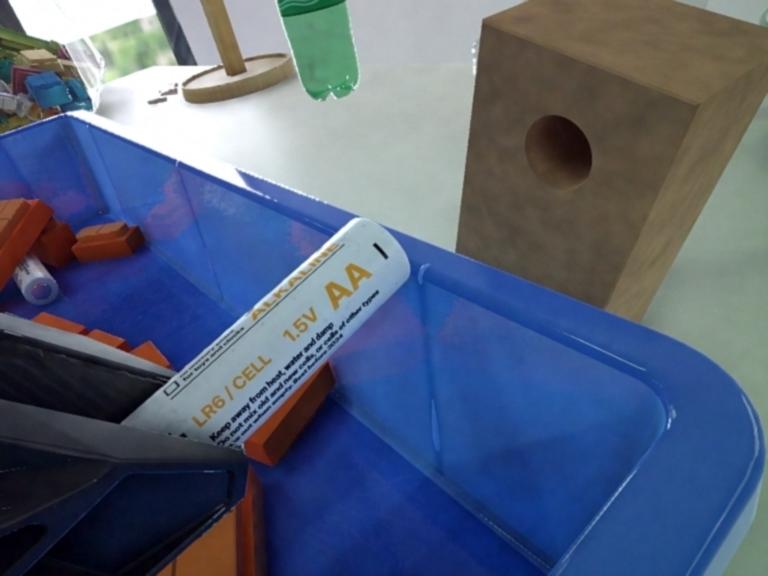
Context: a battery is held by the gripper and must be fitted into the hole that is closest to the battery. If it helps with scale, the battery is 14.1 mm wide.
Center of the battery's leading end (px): (382, 247)
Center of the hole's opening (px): (556, 153)
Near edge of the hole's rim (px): (585, 136)
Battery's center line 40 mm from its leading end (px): (201, 417)
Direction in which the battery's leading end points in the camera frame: [0.66, -0.65, 0.38]
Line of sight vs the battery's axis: 65 degrees
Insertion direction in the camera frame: [0.76, -0.49, 0.43]
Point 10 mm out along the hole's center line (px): (527, 172)
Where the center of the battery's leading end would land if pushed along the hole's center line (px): (553, 144)
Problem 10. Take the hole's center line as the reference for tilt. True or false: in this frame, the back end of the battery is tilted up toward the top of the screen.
False
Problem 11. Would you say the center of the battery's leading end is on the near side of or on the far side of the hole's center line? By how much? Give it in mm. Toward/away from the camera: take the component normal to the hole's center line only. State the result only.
Near side, 0.5 mm
